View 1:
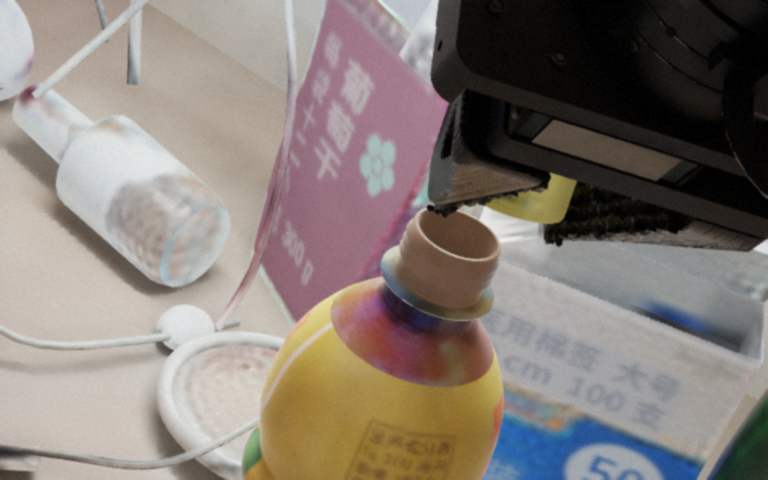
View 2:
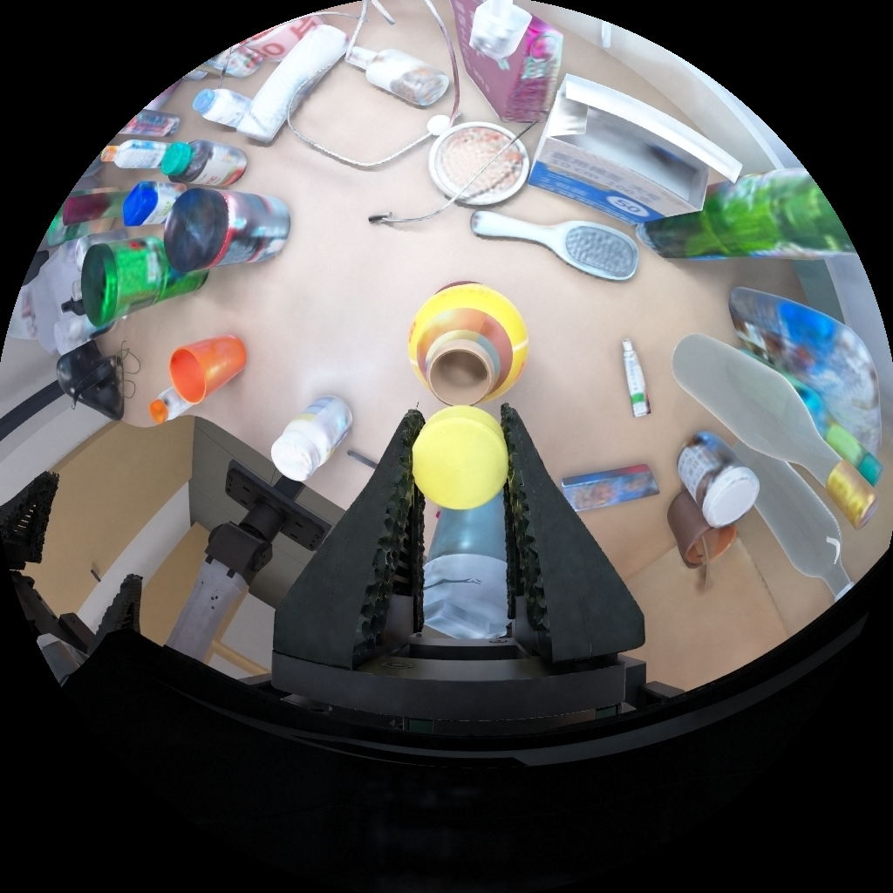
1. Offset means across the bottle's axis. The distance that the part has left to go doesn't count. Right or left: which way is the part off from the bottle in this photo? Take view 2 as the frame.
It's off to the right.

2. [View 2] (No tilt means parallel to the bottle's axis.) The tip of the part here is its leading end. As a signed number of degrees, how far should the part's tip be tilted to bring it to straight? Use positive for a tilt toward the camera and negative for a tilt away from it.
+12°

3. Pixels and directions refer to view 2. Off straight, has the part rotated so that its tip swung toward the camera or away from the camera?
Away from the camera

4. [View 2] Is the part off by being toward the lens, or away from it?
Away from the lens, 16 mm.
